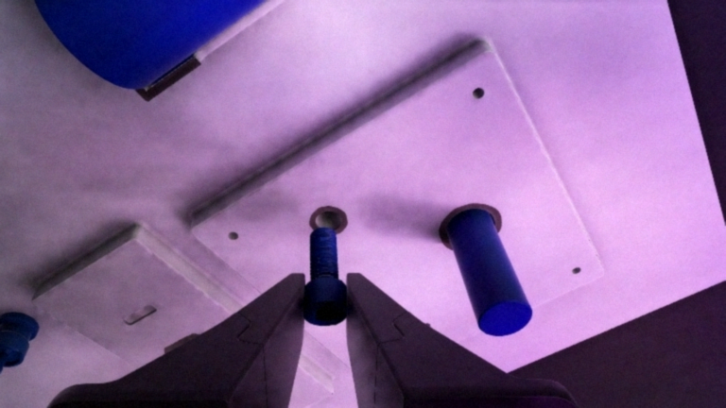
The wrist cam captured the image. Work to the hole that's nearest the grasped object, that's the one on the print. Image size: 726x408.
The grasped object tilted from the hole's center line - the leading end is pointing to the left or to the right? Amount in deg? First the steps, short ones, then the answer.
Leading end at (323, 235)
20 mm back along its center line: (325, 289)
If it were straight, that would be at (326, 283)
The difference has a component of 1.5 px to the left
At about 3.59 px/mm, that's 1.5 / 3.59 = 0.4 mm
Its back end leans asin(0.4 / 20) = 1° that way, so its leading end points to the right
So: Right, 1 degree

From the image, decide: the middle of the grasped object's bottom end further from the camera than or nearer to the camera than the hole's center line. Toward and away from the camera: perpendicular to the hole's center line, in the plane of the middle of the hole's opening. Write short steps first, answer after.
Leading end at (323, 235), hole at (328, 221)
Gap along the axis ≈ 12.7 mm
Pushed straight in, it lands at (321, 210)
Its miss has a component of 12.0 px nearer to the camera
Scale that way ≈ 2.36 px/mm
Offset = 12.0 / 2.36 = 5.1 mm
So: Nearer

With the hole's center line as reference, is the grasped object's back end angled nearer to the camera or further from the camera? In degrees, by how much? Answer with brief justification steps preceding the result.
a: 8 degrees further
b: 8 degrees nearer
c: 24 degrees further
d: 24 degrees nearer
Leading end at (323, 235)
20 mm back along its center line: (325, 289)
If it were straight, that would be at (326, 283)
The difference has a component of 6.8 px further from the camera
At about 2.47 px/mm, that's 6.8 / 2.47 = 2.8 mm
Its back end leans asin(2.8 / 20) = 8° that way, so its leading end points nearer to the camera
So: a

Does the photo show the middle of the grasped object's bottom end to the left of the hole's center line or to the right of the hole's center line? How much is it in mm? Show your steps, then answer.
Leading end at (323, 235), hole at (328, 221)
Gap along the axis ≈ 12.7 mm
Pushed straight in, it lands at (321, 210)
Its miss has a component of 6.4 px to the left
Scale that way ≈ 3.06 px/mm
Offset = 6.4 / 3.06 = 2.1 mm
So: Left, 2.1 mm

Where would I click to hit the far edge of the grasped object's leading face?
(323, 244)

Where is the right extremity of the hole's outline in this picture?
(342, 220)

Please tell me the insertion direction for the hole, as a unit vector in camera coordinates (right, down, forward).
[-0.10, -0.62, 0.78]

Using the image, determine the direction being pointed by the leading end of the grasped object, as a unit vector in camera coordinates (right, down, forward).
[-0.08, -0.72, 0.69]

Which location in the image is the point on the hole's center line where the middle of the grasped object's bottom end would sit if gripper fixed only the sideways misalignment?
(330, 247)
